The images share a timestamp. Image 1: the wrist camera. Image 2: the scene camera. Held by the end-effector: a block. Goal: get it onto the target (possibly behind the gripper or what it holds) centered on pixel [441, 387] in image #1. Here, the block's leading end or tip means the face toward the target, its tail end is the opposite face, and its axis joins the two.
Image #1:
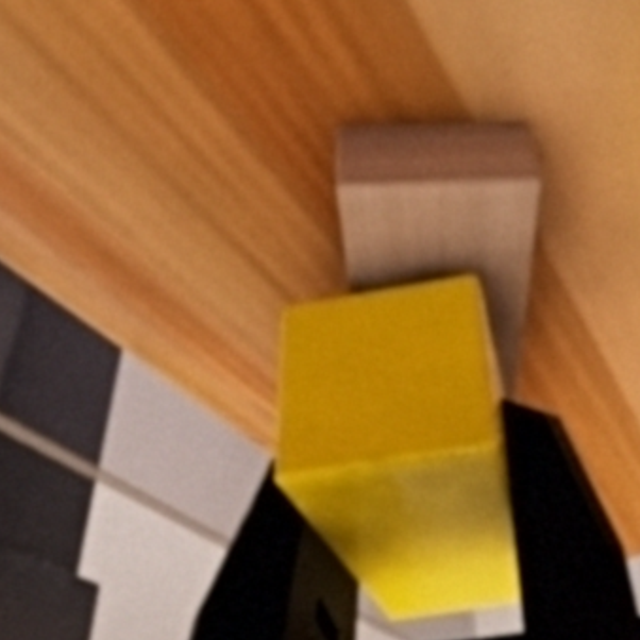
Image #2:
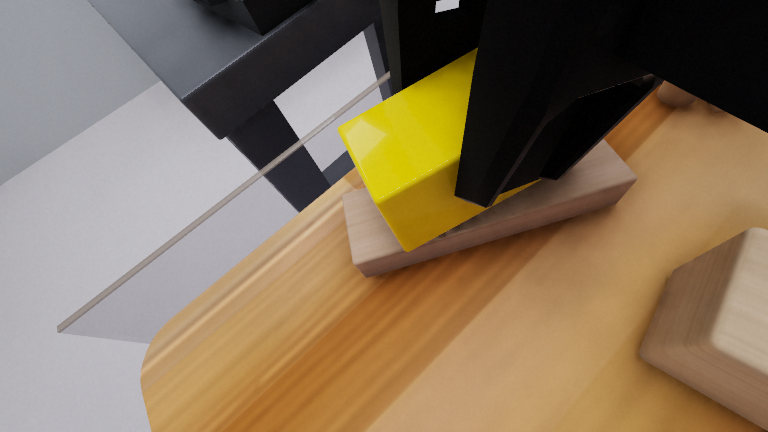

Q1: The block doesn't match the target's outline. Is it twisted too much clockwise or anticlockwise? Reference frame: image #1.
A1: anticlockwise
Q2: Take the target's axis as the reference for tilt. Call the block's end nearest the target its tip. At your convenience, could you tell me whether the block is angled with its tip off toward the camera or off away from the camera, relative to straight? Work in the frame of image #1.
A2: Toward
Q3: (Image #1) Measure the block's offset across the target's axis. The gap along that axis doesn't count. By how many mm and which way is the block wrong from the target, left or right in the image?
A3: 3.8 mm left
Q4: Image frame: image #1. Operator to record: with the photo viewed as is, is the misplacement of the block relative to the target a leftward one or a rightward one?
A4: Leftward
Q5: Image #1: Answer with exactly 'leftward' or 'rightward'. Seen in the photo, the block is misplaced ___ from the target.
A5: leftward
